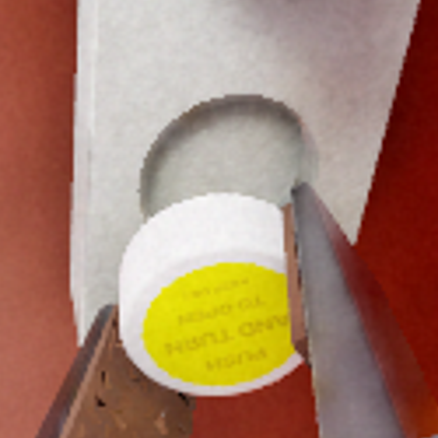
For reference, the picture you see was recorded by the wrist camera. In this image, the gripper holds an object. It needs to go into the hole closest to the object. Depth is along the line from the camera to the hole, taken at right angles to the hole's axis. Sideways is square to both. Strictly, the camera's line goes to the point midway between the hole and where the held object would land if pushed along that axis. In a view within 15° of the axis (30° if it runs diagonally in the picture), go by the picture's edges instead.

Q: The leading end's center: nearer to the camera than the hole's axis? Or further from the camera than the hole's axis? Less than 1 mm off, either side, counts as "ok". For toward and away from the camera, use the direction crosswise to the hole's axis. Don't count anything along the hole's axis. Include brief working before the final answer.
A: Leading end at [217, 273], hole at [231, 181]
Gap along the axis ≈ 17.4 mm
Pushed straight in, it lands at [195, 225]
Its miss has a component of 22.3 px further from the camera
Scale that way ≈ 3.79 px/mm
Offset = 22.3 / 3.79 = 5.9 mm
So: Further
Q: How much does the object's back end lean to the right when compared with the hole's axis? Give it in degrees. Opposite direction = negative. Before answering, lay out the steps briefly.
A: Leading end at [217, 273]
10 mm back along its center line: [223, 308]
If it were straight, that would be at [232, 306]
The difference has a component of 9.1 px to the left
At about 5.47 px/mm, that's 9.1 / 5.47 = 1.7 mm
Its back end leans asin(1.7 / 10) = 10° that way, so its leading end points to the right
So: -10
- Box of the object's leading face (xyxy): [120, 193, 310, 343]
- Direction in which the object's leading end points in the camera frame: [-0.13, -0.53, 0.84]
